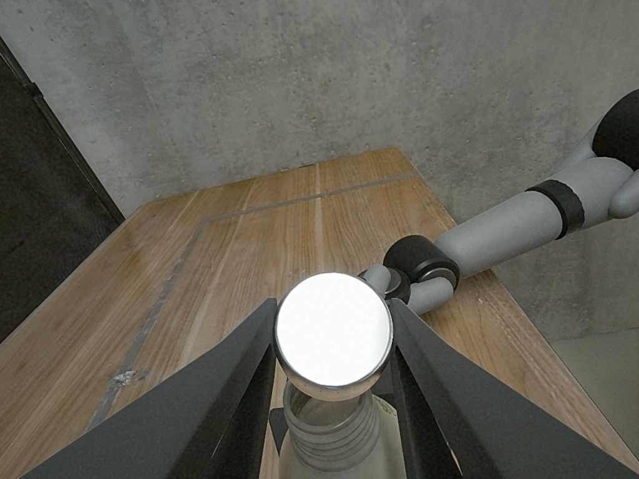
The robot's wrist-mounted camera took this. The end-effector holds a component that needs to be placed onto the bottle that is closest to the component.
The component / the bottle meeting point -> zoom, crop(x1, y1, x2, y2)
crop(260, 259, 480, 479)
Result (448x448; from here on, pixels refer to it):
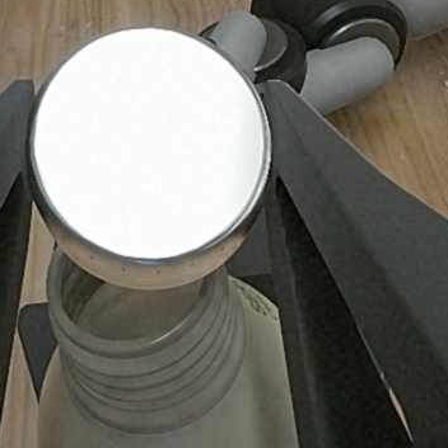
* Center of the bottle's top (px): [129, 264]
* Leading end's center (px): [147, 165]
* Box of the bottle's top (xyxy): [44, 194, 216, 350]
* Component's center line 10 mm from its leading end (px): [148, 147]
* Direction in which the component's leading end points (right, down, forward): [0.03, 0.53, 0.85]
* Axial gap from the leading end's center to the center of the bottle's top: 26 mm
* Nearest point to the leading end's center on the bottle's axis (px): [96, 170]
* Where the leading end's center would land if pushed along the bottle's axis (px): [175, 261]

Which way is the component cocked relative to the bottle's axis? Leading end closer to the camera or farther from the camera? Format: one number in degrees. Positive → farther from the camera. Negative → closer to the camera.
29

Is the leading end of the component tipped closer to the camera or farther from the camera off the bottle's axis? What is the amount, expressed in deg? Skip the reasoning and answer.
29° farther

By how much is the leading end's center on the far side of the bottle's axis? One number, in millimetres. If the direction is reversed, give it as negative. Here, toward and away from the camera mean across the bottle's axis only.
-3

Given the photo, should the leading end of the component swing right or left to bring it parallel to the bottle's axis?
Right

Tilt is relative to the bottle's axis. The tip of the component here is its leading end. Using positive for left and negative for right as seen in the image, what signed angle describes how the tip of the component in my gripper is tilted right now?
4°
